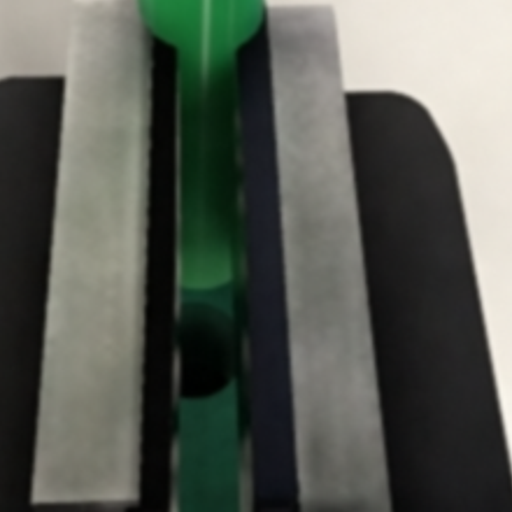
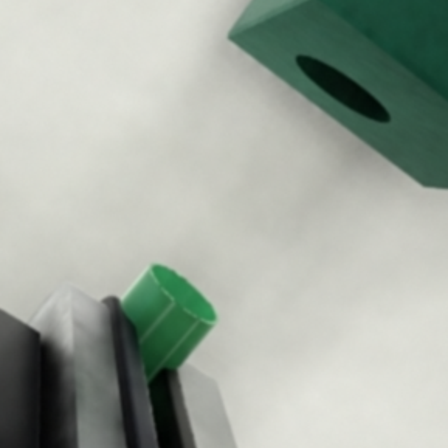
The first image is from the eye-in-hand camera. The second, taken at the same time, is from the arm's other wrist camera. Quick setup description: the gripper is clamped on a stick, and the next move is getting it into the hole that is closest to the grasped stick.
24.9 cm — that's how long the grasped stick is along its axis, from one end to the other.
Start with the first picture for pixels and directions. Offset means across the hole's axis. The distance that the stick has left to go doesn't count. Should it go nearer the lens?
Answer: Yes
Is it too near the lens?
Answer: No
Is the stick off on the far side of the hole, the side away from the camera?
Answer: Yes
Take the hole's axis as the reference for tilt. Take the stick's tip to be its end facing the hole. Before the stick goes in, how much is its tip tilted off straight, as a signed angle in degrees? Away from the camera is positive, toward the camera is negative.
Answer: -16°
